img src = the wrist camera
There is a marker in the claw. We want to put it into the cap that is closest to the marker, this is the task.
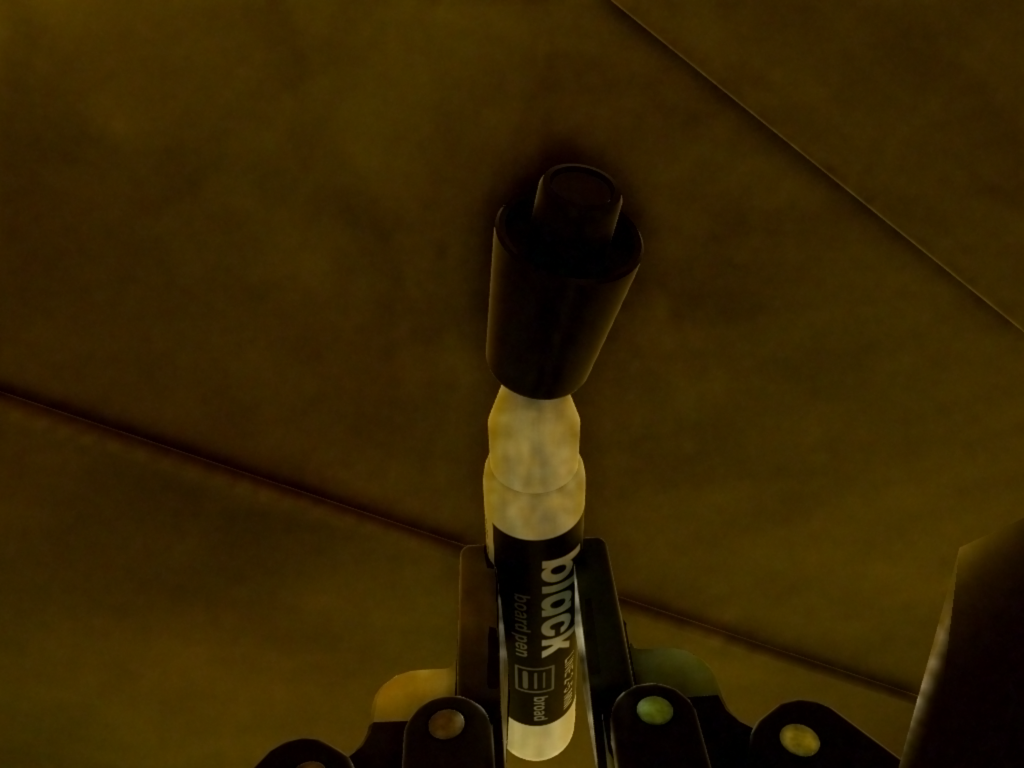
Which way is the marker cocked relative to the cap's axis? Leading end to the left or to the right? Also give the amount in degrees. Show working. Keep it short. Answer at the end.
Leading end at (533, 373)
50 mm back along its center line: (534, 574)
If it were straight, that would be at (489, 548)
The difference has a component of 50.2 px to the right
At about 5.23 px/mm, that's 50.2 / 5.23 = 9.6 mm
Its tail end leans asin(9.6 / 50) = 11° that way, so its leading end points to the left
Answer: 11° left
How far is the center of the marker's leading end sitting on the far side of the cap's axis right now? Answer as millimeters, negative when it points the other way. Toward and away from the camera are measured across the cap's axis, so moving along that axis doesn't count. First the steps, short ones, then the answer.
Leading end at (533, 373), cap at (537, 360)
Gap along the axis ≈ 2.3 mm
Pushed straight in, it lands at (536, 362)
Its miss has a component of 2.2 px nearer to the camera
Scale that way ≈ 4.83 px/mm
Offset = 2.2 / 4.83 = 0.5 mm
Answer: -0.5
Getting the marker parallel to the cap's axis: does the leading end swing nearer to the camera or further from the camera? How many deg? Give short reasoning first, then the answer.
Leading end at (533, 373)
50 mm back along its center line: (534, 574)
If it were straight, that would be at (489, 548)
The difference has a component of 16.5 px nearer to the camera
At about 4.58 px/mm, that's 16.5 / 4.58 = 3.6 mm
Its tail end leans asin(3.6 / 50) = 4° that way, so its leading end points further from the camera
Answer: 4° nearer
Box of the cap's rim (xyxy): [487, 325, 586, 398]
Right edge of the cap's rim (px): (586, 373)
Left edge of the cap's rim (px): (488, 348)
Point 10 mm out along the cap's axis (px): (526, 404)
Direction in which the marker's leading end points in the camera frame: [-0.02, -0.75, -0.66]
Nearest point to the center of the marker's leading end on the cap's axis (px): (534, 371)
